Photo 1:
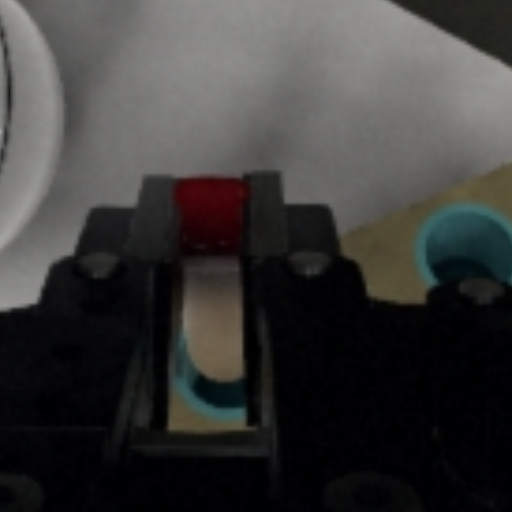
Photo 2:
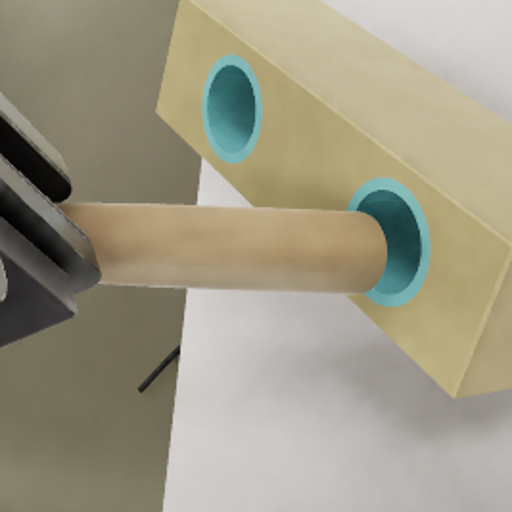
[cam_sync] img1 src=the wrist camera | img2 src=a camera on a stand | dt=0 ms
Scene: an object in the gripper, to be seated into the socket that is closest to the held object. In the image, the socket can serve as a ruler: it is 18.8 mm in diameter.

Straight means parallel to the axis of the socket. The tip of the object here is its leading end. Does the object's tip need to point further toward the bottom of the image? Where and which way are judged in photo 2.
No
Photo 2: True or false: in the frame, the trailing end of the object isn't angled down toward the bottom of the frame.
True
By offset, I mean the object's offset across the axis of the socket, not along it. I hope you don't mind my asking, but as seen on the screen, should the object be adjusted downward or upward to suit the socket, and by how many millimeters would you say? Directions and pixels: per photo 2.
Upward, 1.4 mm
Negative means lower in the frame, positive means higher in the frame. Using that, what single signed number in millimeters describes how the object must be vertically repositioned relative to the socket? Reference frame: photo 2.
+1.4 mm
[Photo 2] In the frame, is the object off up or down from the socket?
down
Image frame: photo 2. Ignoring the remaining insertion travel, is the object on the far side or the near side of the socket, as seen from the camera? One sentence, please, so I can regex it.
It is on the far side.
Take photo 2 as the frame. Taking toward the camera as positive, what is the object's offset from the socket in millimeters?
-1.2 mm
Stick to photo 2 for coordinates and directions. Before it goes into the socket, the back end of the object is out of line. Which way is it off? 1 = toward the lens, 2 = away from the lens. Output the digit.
1
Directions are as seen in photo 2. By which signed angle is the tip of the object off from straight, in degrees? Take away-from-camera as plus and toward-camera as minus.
+7°
